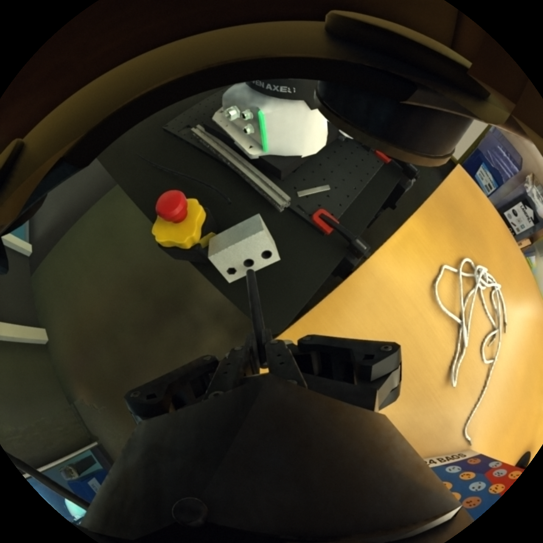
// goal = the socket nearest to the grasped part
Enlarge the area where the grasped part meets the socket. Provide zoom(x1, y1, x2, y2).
zoom(190, 210, 290, 310)
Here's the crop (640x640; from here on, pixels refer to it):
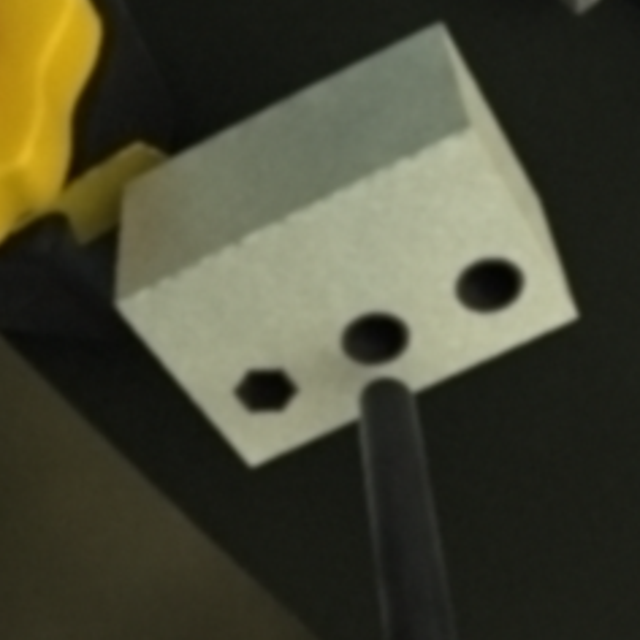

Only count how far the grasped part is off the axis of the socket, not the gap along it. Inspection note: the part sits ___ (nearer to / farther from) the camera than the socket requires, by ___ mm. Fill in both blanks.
Farther from, 3.8 mm

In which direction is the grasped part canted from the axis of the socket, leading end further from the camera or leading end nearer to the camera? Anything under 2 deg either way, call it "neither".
Further

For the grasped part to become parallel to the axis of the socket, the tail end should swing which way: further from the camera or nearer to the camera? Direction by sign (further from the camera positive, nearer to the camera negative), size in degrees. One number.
7

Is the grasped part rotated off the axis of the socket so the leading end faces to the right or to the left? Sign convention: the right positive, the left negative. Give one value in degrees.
1

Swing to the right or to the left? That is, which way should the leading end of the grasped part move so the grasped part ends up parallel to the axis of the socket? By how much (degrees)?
Left, 1 deg
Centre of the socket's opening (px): (375, 339)
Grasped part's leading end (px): (384, 393)
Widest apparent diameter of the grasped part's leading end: 51 px
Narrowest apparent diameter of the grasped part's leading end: 42 px
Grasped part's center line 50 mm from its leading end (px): (411, 581)
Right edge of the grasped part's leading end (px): (410, 389)
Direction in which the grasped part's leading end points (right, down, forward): [-0.16, -0.57, 0.81]
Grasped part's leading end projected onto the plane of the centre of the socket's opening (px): (378, 354)
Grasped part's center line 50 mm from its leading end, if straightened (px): (419, 608)
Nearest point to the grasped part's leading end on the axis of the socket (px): (381, 377)
